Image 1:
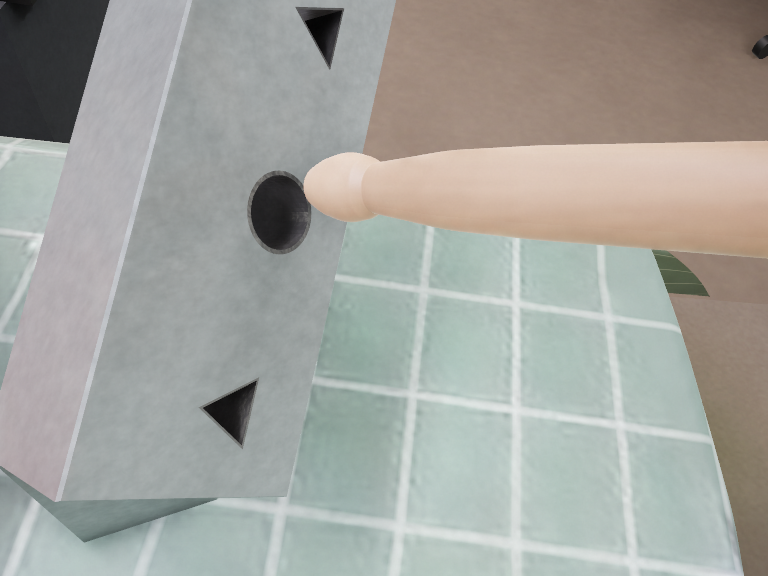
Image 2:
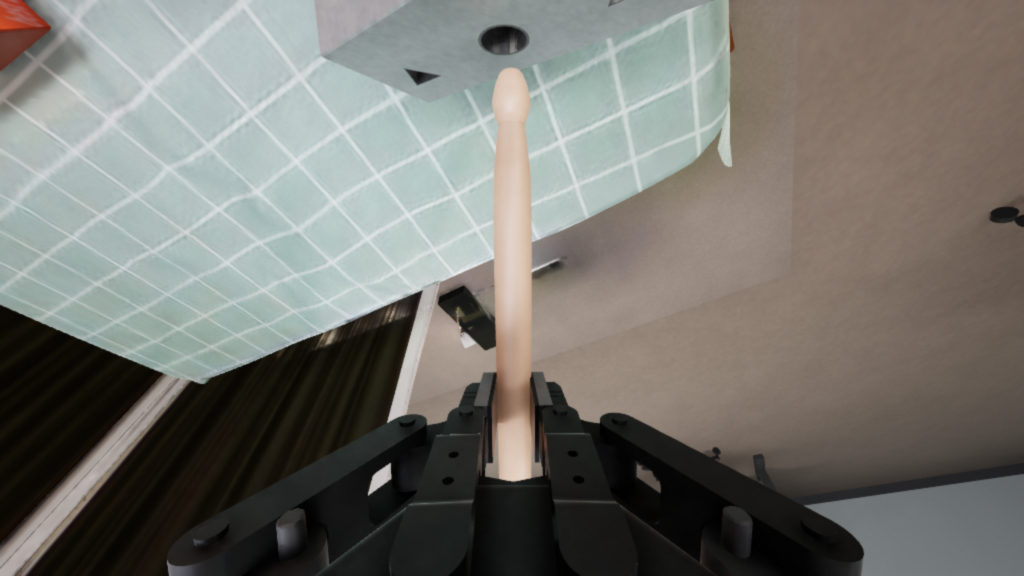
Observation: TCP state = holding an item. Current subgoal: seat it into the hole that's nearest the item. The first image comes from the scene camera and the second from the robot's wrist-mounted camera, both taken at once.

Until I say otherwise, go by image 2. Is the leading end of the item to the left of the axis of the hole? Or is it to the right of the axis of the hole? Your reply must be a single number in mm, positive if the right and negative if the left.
2.4
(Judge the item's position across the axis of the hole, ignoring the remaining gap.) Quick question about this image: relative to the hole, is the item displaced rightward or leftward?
It's displaced rightward.
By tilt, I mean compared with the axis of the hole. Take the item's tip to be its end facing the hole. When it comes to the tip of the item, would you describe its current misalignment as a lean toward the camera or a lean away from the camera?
Toward
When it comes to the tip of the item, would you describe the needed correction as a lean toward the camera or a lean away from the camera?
Away
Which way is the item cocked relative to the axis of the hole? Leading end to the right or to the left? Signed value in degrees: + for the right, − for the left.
1
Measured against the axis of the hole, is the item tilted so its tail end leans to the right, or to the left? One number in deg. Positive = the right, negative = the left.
-1
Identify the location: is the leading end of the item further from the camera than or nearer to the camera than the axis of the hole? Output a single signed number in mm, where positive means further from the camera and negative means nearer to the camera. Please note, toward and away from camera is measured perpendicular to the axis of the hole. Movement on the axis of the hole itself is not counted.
-5.4
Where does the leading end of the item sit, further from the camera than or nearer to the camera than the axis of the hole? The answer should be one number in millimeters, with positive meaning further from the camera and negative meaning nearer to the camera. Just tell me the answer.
-5.4
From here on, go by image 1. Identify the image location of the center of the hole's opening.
(280, 212)
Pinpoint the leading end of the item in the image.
(313, 186)
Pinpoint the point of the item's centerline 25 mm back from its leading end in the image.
(403, 189)
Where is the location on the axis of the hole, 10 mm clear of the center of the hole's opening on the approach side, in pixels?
(309, 212)
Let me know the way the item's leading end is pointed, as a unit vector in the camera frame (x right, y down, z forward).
[-0.77, -0.12, 0.62]
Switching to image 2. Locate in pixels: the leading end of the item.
(510, 70)
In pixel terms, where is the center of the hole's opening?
(503, 41)
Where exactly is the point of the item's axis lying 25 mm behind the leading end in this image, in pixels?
(511, 142)
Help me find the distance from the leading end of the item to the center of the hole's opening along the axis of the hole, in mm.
12.9
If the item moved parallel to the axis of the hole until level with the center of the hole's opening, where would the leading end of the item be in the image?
(510, 32)
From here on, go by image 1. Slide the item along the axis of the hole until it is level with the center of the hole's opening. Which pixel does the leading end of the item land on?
(275, 187)
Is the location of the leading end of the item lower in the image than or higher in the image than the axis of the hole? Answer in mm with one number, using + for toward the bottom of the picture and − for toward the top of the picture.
-5.8
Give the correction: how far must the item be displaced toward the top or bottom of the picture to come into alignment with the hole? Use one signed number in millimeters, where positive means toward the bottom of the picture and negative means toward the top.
+5.8 mm
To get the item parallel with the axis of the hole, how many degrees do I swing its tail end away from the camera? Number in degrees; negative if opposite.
-1
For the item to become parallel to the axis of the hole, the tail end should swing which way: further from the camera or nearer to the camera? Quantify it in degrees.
1° nearer
